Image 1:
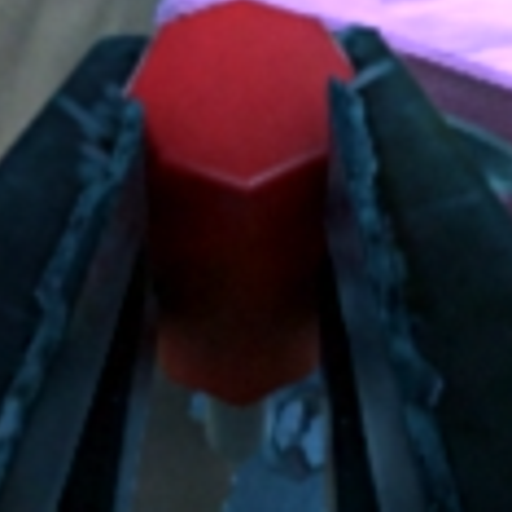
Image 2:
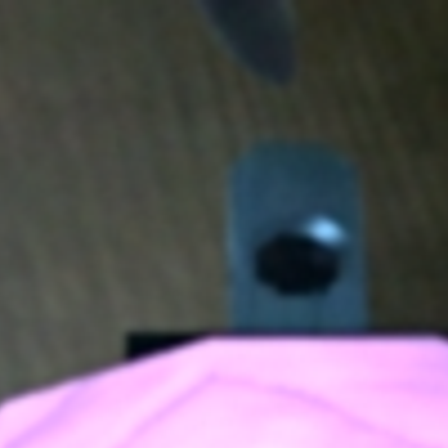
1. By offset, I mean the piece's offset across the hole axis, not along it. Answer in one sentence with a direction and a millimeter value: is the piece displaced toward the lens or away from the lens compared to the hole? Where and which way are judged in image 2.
It is displaced 4.0 mm away from the lens.
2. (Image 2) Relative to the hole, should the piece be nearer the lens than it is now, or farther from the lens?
Nearer
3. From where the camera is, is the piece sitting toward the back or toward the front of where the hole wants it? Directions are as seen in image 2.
back
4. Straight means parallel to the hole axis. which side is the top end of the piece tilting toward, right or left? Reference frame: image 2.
left
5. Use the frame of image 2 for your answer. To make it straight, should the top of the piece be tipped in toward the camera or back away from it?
It should be tipped 24 degrees back away from the camera.
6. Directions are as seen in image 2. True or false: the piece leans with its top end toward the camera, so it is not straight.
True
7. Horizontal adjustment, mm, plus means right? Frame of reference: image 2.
1.5 mm
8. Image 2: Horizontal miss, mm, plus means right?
-1.5 mm
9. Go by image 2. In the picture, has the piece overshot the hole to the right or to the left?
It has overshot to the left.
